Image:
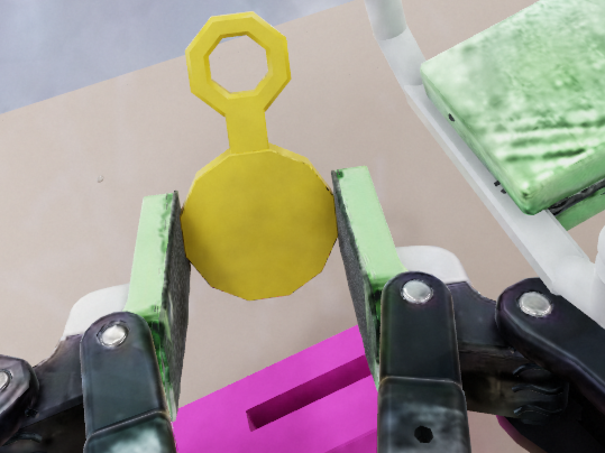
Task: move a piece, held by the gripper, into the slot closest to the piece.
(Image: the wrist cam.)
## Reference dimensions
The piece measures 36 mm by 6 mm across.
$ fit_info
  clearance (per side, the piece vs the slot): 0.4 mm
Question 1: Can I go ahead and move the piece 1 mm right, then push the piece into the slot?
No. That move goes the wrong way. Swing the piece's rear end 17 degrees left and 11 degrees to the near side, pivoting on its leading end. Turn it 7 degrees counterclockwise, as seen from its rear end. Move the piece 1 mm left. Then guide it straight in.

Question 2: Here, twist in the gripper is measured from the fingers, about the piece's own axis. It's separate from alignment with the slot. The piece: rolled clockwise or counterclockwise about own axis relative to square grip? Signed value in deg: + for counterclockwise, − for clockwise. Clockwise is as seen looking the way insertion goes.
0
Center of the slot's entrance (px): (312,390)
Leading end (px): (268,292)
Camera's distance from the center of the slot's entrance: 19.5 cm
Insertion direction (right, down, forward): [0.34, 0.86, 0.39]
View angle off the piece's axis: 62 degrees
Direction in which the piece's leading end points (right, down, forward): [0.12, 0.98, 0.15]
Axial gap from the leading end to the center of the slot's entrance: 35 mm
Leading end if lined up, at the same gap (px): (266,294)
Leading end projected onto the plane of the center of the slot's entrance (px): (314,388)
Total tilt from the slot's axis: 20 degrees
